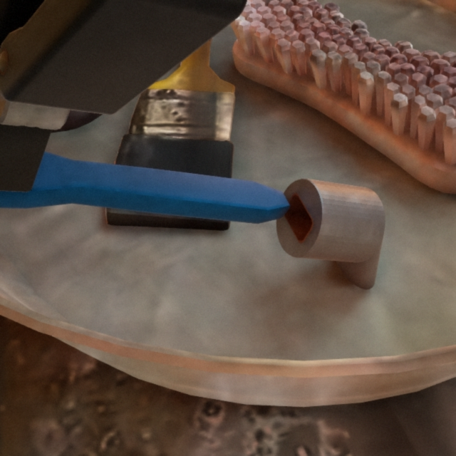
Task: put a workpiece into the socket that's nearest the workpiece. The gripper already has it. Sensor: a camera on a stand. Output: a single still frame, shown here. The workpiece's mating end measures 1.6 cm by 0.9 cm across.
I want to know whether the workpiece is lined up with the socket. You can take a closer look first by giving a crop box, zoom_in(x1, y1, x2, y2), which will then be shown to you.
zoom_in(120, 50, 360, 290)
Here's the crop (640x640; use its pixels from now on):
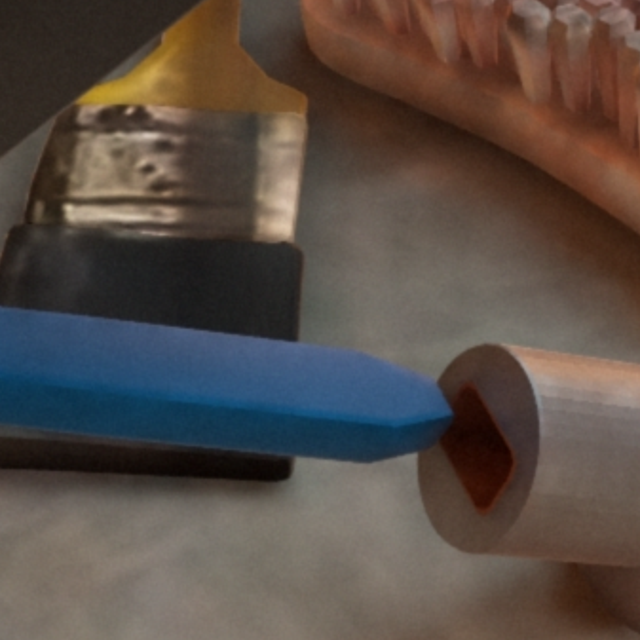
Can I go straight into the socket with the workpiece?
No. Swing the workpiece's back end 7.1° to the far side, pivoting on its leading end. Twist it 5.3° counterclockwise, as seen from its back end. Shift the workpiece 4.0 mm toward the bottom of the picture and 8.9 mm to the near side. Then slide it straight in.
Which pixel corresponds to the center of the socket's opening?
[475, 447]
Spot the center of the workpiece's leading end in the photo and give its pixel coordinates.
[431, 414]
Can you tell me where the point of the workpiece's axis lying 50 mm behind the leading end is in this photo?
[143, 382]
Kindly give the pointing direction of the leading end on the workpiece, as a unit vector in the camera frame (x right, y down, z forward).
[0.79, 0.07, 0.60]
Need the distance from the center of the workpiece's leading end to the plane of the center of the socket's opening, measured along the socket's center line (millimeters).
2.1 mm
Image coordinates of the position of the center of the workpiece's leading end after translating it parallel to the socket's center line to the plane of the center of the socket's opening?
[443, 416]
